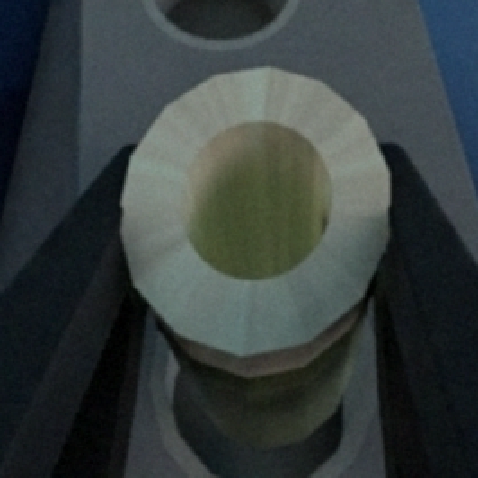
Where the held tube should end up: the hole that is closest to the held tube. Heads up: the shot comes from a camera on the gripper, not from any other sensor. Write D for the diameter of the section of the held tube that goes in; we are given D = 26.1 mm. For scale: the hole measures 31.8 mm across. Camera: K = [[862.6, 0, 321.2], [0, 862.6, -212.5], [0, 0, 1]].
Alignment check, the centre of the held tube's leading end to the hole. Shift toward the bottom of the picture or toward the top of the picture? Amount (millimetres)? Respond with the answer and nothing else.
0.4 mm down
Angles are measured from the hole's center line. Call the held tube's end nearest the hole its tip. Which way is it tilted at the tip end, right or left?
right
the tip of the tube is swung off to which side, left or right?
right
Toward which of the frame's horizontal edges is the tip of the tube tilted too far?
Toward the top edge
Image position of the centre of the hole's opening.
x=266, y=363
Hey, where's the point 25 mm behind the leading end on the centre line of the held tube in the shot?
x=266, y=299
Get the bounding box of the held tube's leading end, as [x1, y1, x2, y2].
[185, 249, 353, 449]
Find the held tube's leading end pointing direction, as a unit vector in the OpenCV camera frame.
[-0.02, 0.69, 0.72]
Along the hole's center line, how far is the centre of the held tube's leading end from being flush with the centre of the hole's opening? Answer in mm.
Hard to tell from nearly end-on: roughly 0 to 17 mm. A look from the side would help.
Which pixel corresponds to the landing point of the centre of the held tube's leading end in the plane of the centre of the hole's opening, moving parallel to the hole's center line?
x=267, y=361
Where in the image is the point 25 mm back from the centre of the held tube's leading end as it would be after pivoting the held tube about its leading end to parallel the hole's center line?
x=281, y=287
